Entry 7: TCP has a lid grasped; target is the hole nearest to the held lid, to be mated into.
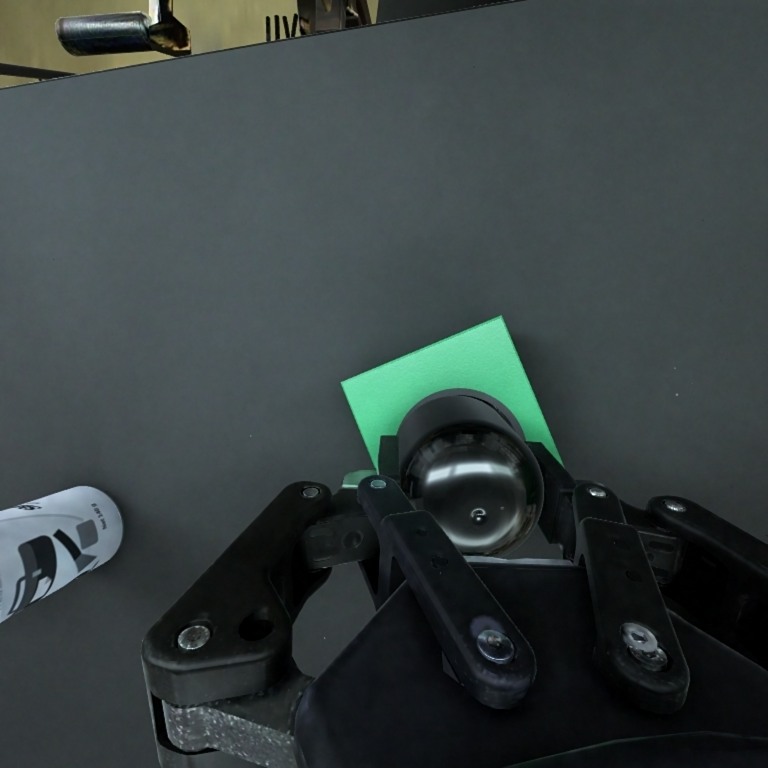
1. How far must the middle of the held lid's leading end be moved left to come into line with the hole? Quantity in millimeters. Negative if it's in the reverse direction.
-3.1

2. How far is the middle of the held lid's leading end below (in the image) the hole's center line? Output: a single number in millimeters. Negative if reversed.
-1.3

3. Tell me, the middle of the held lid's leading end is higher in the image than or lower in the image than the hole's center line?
Higher

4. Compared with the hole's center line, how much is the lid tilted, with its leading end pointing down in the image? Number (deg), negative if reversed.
-10

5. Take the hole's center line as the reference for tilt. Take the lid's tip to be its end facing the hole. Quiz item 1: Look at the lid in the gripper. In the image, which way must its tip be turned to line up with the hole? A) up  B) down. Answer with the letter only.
B
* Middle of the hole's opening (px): (459, 453)
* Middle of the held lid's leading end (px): (452, 453)
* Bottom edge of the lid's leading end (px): (450, 508)
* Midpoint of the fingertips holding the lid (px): (456, 456)
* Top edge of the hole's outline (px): (459, 394)
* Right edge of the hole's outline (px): (520, 455)
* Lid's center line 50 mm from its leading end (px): (477, 512)
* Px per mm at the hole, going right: 2.2
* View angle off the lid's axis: 24°
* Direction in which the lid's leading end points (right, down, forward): [0.01, -0.21, 0.98]
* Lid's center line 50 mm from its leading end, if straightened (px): (456, 486)
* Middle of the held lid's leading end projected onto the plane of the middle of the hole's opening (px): (452, 450)
